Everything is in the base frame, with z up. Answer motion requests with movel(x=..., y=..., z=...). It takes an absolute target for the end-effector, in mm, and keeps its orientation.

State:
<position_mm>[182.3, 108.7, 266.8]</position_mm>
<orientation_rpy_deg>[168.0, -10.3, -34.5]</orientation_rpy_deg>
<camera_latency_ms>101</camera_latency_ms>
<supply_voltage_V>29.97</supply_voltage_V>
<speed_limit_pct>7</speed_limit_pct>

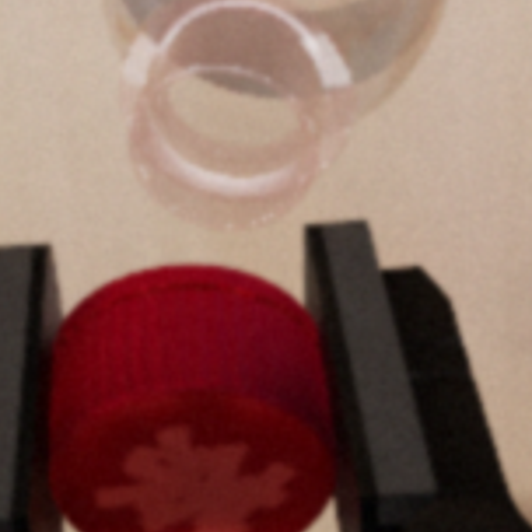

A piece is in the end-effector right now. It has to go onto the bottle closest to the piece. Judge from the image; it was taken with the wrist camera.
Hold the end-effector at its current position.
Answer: movel(x=182.3, y=108.7, z=266.8)

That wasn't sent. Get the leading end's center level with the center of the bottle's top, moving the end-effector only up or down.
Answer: movel(x=182.3, y=108.7, z=231.8)

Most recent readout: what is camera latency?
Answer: 101 ms
